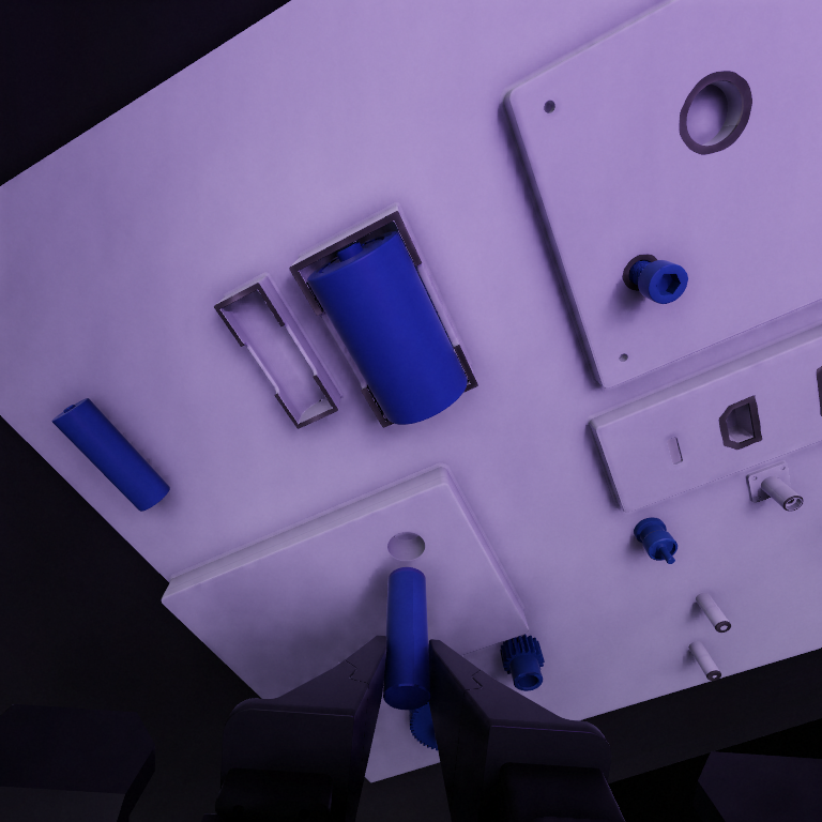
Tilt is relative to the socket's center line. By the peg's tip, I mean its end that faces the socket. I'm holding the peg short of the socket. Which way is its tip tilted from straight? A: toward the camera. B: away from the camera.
A
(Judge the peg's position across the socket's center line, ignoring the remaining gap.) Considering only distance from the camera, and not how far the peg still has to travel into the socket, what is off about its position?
It is too far from the camera
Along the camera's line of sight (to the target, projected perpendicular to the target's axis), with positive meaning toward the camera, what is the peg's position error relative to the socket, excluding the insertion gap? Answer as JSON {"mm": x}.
{"mm": -2.8}
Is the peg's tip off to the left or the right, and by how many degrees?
The right, 2°
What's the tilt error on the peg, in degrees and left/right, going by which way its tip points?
2° right
